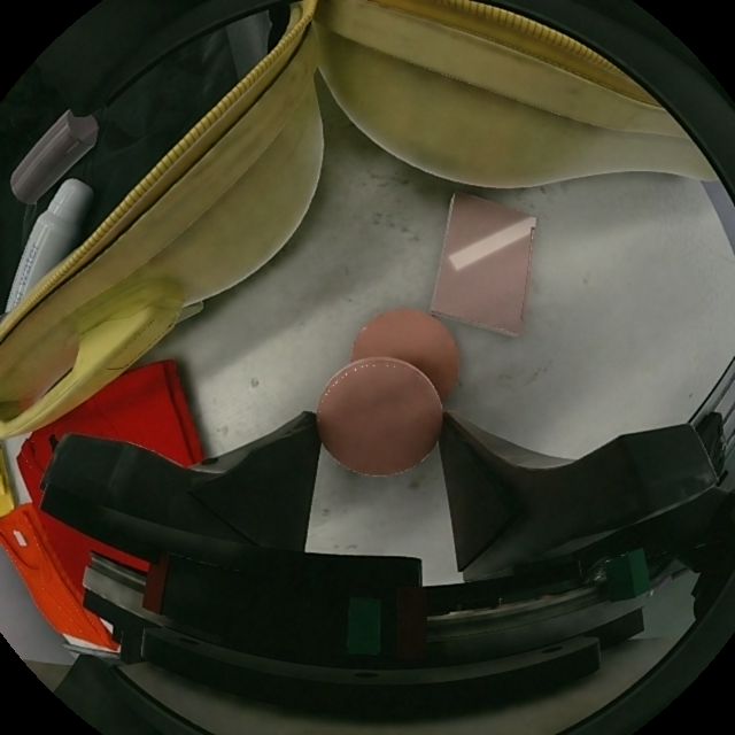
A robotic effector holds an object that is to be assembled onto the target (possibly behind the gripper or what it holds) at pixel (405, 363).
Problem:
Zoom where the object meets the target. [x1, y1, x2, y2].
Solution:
[230, 250, 600, 620]
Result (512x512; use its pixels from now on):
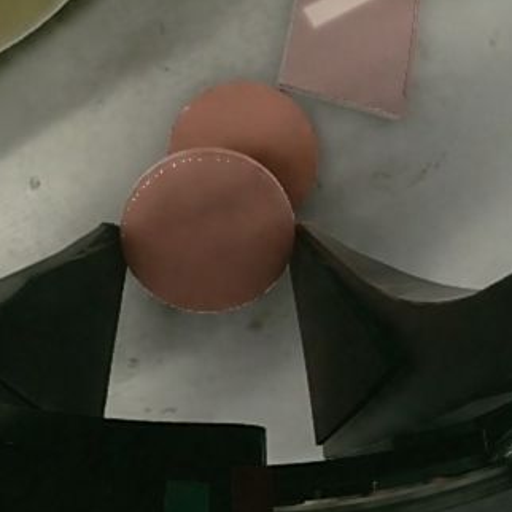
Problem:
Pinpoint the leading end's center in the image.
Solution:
(207, 230)
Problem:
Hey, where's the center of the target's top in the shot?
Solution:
(243, 156)
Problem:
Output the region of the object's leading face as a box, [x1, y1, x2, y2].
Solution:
[123, 147, 291, 301]
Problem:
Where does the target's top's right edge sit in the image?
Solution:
(318, 156)
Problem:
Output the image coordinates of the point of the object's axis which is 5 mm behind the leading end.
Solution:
(207, 236)
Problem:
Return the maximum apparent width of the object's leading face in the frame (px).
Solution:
168
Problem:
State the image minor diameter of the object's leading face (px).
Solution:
154
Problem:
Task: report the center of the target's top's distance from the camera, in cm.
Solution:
16.0 cm
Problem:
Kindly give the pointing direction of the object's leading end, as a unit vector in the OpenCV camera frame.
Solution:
[0.02, -0.25, 0.97]
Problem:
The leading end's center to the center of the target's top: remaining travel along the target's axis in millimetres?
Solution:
Can't tell exactly from nearly end-on: probably 4 to 21 mm. A side view would help.
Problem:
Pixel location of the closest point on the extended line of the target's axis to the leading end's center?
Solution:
(247, 156)
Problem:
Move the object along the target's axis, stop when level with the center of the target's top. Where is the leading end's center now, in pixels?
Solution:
(207, 222)
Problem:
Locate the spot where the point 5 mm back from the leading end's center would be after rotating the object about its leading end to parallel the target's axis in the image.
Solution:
(207, 233)
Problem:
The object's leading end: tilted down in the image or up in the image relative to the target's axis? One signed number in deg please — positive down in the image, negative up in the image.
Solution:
-13.1
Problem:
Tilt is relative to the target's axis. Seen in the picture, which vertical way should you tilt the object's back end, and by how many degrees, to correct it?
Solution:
Up, 13.1°
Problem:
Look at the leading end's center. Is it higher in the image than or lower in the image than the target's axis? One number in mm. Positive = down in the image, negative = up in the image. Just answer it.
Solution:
24.5
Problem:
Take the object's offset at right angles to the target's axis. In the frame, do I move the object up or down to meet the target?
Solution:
up
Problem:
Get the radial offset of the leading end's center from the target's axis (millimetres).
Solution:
27.9
